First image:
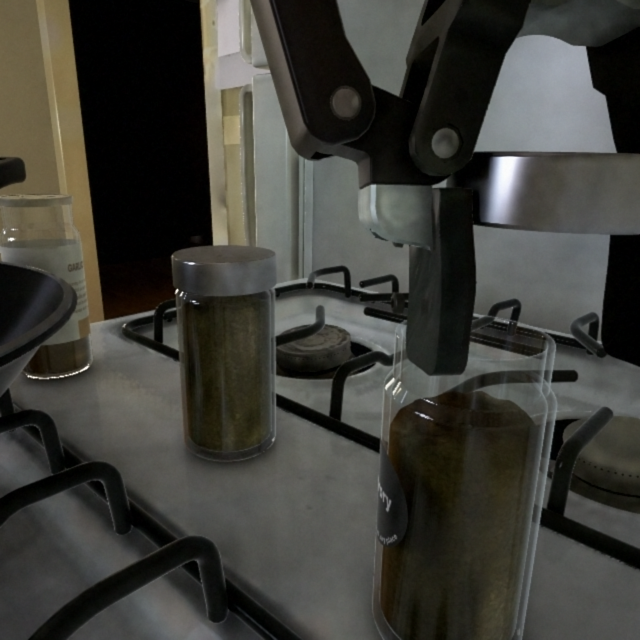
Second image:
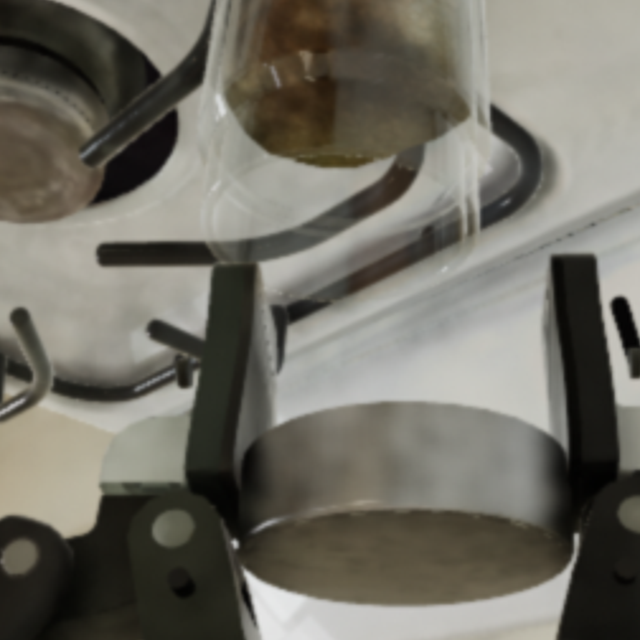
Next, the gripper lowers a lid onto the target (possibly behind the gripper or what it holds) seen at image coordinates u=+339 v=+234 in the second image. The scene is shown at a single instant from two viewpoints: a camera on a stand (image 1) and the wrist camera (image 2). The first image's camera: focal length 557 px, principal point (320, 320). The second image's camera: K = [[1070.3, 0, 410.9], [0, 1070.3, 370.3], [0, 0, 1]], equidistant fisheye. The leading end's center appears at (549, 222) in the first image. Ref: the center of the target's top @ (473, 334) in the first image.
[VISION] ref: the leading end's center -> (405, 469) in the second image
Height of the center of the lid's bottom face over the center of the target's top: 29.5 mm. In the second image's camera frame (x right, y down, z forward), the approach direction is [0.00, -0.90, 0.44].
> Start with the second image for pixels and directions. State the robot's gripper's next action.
Shift the lid 9.9 mm left and 12.9 mm towards the camera. Then push it straight on.
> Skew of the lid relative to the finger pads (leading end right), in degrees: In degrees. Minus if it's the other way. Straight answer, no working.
0
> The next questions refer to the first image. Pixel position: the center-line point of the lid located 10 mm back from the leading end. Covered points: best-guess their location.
(556, 174)
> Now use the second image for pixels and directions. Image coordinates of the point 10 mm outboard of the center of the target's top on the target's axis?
(336, 296)
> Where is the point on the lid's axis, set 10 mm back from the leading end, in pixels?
(405, 538)
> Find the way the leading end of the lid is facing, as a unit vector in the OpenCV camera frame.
[0.00, -0.89, 0.46]
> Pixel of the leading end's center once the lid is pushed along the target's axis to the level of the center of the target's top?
(406, 283)
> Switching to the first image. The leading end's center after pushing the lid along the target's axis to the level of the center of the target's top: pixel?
(532, 351)
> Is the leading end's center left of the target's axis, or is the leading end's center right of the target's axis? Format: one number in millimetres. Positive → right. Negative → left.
13.9
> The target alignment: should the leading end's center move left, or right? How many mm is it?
left, 13.9 mm
